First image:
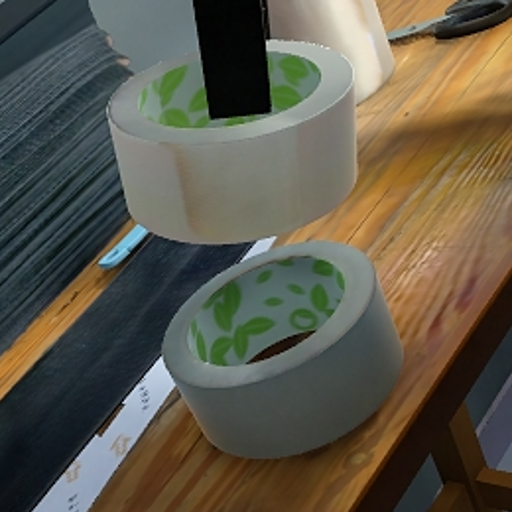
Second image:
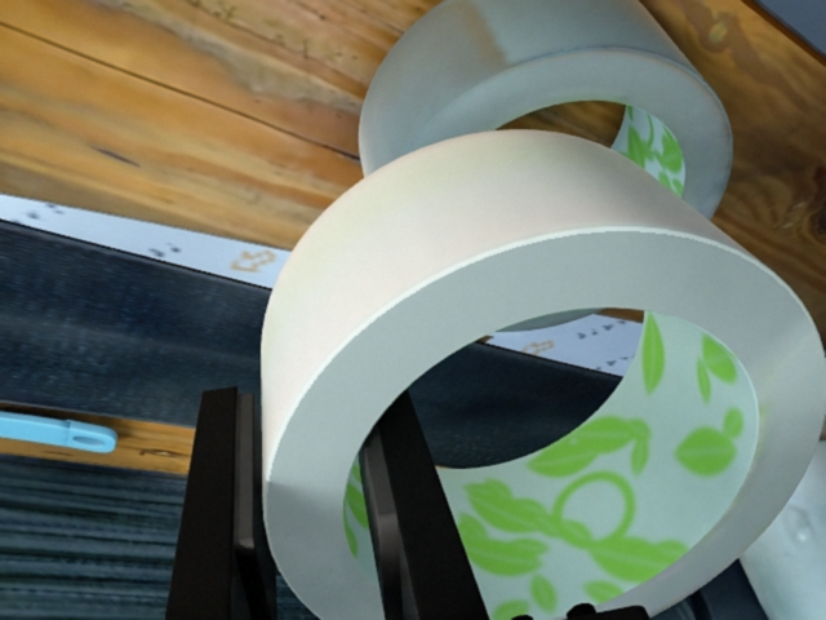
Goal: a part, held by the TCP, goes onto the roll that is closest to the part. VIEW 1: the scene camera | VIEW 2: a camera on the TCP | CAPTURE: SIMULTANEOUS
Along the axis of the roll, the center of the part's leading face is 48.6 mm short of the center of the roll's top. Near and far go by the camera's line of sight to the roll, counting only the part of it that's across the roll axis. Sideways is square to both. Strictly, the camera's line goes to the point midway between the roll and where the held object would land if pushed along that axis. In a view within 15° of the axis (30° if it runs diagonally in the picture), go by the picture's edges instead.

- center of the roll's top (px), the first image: (263, 309)
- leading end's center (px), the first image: (239, 183)
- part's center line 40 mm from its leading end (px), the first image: (229, 99)
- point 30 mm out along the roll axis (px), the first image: (238, 257)
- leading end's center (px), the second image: (488, 347)
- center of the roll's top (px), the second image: (555, 216)
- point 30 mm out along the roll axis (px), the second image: (589, 291)
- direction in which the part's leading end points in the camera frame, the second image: [-0.18, -0.52, 0.83]
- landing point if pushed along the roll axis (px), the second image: (447, 212)
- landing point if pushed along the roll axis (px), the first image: (278, 267)
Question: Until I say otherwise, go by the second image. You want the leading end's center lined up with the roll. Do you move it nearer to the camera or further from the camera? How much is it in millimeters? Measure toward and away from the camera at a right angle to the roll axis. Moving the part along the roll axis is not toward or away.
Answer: further, 17.5 mm
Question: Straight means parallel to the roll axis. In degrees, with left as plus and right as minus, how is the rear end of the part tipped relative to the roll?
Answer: -7°
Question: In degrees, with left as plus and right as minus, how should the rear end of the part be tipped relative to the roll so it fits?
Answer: +7°
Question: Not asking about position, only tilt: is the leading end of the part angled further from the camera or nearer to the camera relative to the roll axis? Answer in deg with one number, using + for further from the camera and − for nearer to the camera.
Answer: 15
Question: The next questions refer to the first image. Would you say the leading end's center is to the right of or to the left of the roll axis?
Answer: right
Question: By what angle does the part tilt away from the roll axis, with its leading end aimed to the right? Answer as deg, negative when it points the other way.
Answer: -16
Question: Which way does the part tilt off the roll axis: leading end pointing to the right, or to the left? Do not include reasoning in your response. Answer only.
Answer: left
